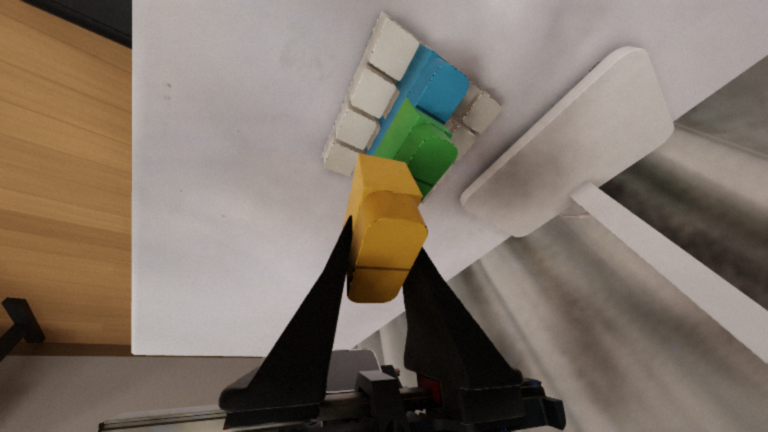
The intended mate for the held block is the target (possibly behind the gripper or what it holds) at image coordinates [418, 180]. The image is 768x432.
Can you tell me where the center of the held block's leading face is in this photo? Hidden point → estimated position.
[371, 200]

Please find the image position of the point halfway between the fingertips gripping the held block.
[377, 219]

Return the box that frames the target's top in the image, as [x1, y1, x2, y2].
[384, 136, 457, 213]

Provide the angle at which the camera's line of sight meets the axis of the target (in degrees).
39 degrees

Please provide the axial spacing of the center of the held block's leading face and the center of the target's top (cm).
0.35 cm

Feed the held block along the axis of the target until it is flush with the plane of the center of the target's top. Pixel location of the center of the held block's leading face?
[370, 197]

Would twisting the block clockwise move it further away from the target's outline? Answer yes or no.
No

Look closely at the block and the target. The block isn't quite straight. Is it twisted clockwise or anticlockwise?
anticlockwise

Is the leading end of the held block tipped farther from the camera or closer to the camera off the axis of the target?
Farther

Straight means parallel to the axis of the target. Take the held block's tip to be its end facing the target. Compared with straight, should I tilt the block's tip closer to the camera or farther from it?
Closer to the camera.

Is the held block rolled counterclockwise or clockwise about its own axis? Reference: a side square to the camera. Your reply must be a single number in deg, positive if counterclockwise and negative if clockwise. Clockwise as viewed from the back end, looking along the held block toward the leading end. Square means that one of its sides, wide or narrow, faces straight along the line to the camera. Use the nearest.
-22

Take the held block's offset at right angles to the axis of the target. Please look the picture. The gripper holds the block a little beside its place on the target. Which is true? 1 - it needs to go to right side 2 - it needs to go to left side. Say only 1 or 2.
1

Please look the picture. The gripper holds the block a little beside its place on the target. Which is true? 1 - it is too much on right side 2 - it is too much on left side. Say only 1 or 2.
2

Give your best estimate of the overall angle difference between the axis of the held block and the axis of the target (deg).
6 degrees
